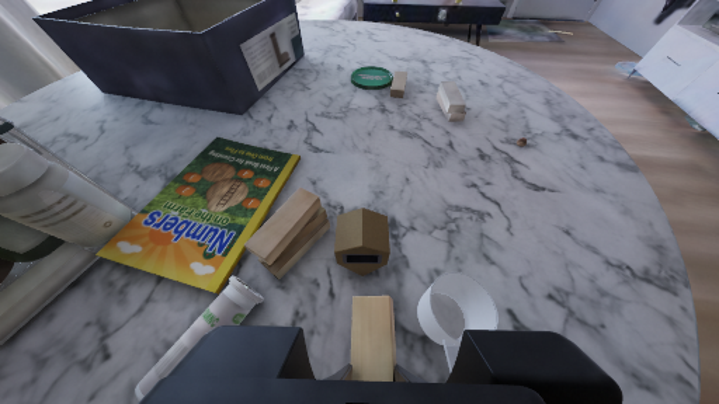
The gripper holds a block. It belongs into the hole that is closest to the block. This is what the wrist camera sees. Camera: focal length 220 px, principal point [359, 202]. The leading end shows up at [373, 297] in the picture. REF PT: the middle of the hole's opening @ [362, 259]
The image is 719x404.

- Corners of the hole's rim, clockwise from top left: [345, 255], [378, 255], [377, 262], [346, 262]
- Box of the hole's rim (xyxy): [345, 255, 378, 262]
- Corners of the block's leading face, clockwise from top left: [352, 296], [389, 295], [393, 298], [358, 299]
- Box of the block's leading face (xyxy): [352, 295, 393, 299]
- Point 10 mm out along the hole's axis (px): [362, 271]
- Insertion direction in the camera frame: [0.02, -0.81, 0.59]
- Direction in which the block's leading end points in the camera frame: [0.02, -0.85, 0.52]
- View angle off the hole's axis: 69°
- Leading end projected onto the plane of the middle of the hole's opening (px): [372, 252]
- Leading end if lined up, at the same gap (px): [361, 301]
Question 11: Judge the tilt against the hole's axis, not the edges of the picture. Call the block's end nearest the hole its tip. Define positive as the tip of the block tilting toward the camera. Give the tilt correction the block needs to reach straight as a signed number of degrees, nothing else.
-4
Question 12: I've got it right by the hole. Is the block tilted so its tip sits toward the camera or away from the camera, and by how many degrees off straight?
Tip toward the camera, 4°
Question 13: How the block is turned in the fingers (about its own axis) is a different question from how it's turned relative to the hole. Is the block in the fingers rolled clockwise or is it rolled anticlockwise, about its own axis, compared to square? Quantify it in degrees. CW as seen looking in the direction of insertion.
13° anticlockwise
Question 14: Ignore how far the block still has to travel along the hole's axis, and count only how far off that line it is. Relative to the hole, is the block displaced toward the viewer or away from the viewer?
Toward the viewer
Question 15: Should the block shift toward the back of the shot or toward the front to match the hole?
Toward the back
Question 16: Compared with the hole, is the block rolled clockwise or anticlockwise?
Anticlockwise
